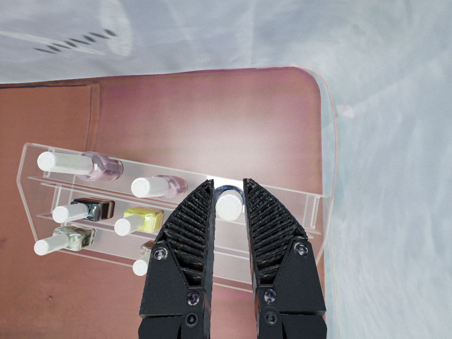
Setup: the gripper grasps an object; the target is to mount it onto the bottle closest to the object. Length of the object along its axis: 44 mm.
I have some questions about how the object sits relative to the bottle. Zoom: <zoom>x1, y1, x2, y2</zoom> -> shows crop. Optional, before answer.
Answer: <zoom>170, 140, 270, 240</zoom>
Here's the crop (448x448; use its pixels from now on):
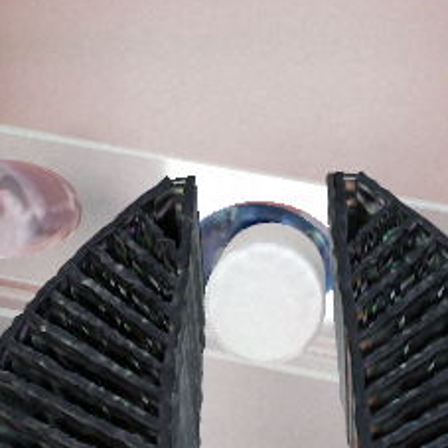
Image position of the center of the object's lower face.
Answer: (271, 276)
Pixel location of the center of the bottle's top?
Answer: (247, 275)
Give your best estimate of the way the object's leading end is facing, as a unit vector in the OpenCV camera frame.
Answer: [0.04, 0.06, 1.00]
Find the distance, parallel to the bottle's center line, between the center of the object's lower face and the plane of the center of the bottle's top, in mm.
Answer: Hard to tell from nearly end-on: roughly 0 to 5 mm. A side view would help.
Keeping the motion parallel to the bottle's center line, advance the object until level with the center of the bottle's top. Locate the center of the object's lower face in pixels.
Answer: (271, 276)
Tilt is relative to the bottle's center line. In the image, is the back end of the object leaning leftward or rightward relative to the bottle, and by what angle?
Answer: Rightward, 2°
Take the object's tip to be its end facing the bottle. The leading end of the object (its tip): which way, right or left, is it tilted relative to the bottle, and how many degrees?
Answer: Left, 2°
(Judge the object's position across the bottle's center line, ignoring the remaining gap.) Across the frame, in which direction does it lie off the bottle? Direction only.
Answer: right
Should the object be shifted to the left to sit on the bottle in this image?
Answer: Yes
